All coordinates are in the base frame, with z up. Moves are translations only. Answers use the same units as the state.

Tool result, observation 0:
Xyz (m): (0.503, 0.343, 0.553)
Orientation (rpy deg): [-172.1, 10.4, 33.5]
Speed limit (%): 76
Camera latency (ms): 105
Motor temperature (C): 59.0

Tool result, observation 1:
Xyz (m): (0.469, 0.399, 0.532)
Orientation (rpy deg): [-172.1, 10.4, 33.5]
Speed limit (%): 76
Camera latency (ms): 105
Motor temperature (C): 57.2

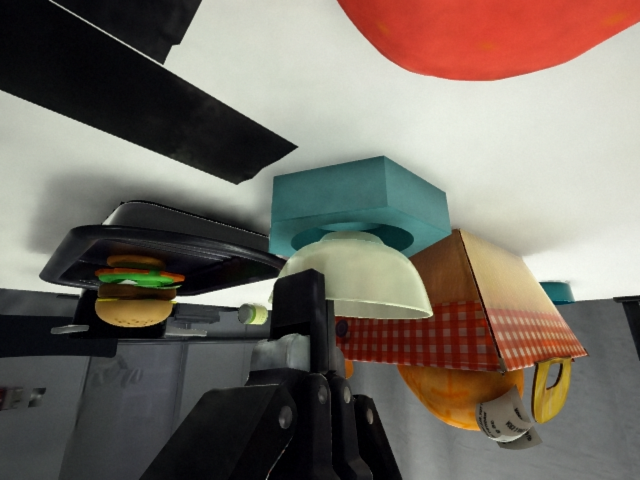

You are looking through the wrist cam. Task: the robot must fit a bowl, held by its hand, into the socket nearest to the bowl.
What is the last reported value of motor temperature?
57.2 C
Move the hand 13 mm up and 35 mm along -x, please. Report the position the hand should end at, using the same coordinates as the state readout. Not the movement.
(0.434, 0.399, 0.545)
